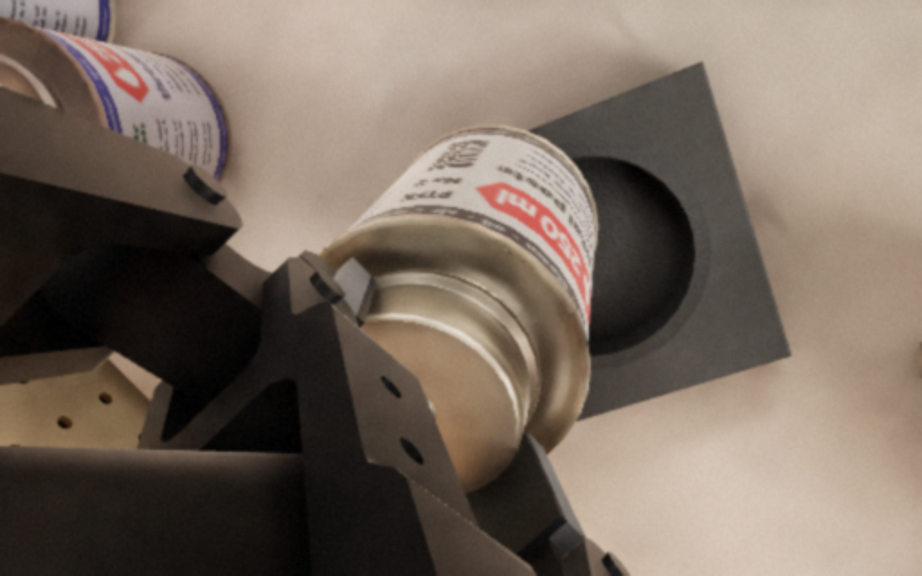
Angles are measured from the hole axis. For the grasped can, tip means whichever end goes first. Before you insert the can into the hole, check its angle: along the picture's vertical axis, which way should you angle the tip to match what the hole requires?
Down
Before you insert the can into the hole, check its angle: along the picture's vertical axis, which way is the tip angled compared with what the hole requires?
Up
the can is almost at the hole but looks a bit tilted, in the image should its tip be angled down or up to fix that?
its tip should be angled down.
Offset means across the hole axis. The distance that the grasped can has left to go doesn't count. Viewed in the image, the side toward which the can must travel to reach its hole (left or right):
Right
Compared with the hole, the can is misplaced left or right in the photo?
Left
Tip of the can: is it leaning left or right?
Right.
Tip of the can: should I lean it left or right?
Left.
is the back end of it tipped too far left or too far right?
left
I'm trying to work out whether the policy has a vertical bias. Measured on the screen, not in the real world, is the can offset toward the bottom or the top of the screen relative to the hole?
Top
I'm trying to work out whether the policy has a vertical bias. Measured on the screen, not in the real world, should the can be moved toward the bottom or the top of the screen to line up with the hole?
Bottom
